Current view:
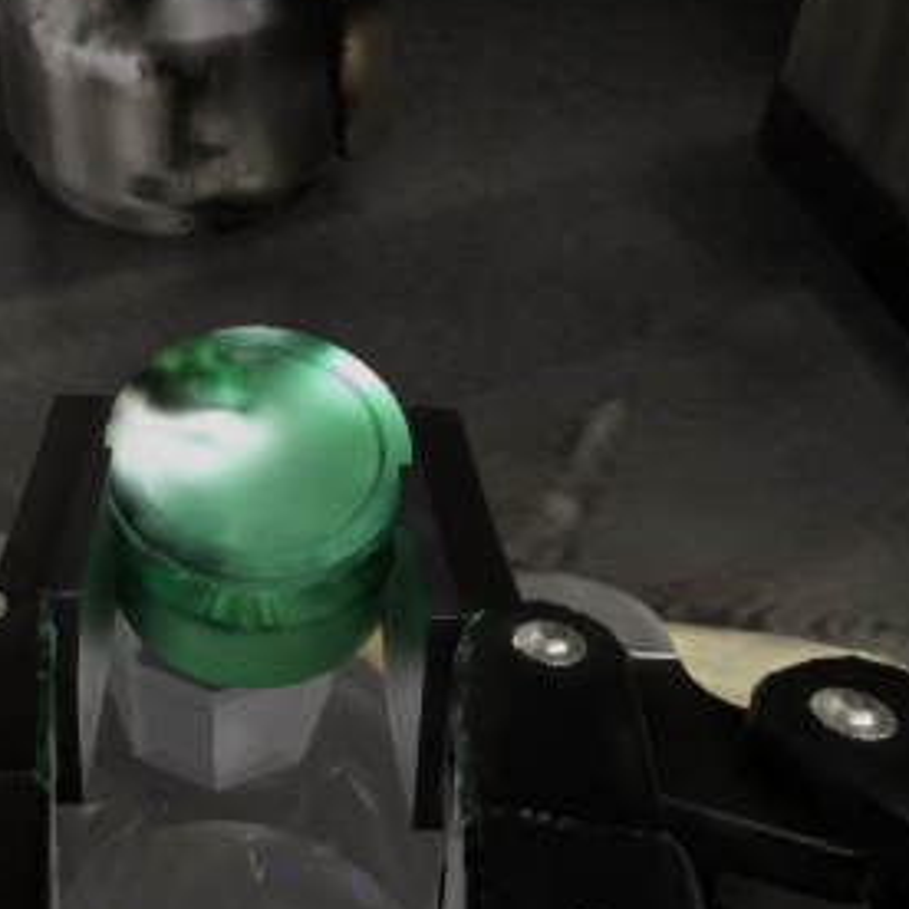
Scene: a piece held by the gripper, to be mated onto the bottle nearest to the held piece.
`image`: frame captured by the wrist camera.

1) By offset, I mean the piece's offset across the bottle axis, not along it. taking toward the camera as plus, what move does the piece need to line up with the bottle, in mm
+2.3 mm
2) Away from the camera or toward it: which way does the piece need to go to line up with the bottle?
toward
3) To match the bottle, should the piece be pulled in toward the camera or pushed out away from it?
Pulled in
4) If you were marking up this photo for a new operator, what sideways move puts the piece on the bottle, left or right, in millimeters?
Left, 3.6 mm
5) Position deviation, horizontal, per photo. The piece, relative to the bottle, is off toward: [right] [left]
Right
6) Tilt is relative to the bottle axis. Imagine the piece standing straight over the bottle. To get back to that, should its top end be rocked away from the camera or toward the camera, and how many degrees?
Away from the camera, 6 degrees.
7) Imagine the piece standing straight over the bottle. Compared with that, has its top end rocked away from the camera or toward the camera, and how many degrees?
Toward the camera, 6 degrees.
